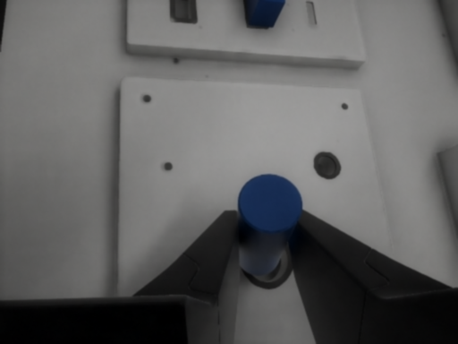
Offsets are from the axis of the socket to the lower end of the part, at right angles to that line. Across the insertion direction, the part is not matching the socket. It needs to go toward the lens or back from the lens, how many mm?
Back from the lens, 4.6 mm.

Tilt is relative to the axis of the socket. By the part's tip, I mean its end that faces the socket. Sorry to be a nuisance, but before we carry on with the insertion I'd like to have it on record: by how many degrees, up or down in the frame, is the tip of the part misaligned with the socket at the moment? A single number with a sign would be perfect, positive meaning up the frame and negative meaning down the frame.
-13°

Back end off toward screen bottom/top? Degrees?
Toward screen top, 13°

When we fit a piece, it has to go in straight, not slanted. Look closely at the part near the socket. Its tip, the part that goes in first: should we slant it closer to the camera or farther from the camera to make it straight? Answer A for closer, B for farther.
A

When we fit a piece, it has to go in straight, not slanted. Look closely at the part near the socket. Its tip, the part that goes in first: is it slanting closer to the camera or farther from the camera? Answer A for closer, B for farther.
B

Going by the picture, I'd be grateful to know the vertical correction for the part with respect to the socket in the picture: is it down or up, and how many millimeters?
Down, 2.6 mm

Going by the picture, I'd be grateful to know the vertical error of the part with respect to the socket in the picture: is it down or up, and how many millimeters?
Up, 2.6 mm

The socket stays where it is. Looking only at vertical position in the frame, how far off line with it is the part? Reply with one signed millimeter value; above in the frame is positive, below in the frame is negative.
+2.6 mm
